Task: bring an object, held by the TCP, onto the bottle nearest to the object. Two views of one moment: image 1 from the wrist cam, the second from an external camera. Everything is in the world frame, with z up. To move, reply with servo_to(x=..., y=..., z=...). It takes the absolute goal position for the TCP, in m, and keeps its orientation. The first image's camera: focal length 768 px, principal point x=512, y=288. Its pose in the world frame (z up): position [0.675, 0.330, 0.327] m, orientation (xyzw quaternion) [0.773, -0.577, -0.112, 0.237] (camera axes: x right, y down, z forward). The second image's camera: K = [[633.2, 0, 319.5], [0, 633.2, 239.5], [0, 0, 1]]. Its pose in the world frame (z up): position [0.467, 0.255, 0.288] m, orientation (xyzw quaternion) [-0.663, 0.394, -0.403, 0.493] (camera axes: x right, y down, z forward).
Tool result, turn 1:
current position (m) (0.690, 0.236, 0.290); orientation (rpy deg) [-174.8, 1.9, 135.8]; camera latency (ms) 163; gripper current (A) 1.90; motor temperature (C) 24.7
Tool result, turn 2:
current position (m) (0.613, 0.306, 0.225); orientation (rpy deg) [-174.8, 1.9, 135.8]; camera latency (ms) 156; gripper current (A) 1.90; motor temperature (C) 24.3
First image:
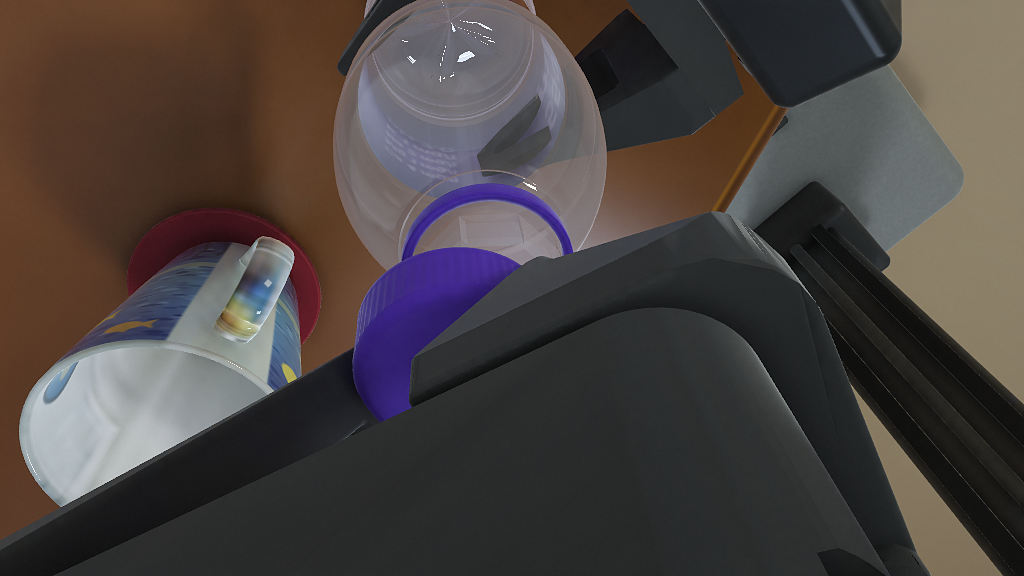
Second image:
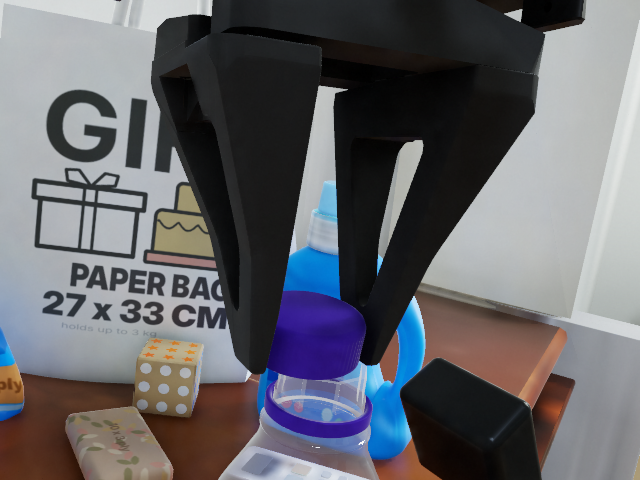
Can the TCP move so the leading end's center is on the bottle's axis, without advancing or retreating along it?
servo_to(x=0.617, y=0.301, z=0.225)
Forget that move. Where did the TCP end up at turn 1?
(0.690, 0.236, 0.290)
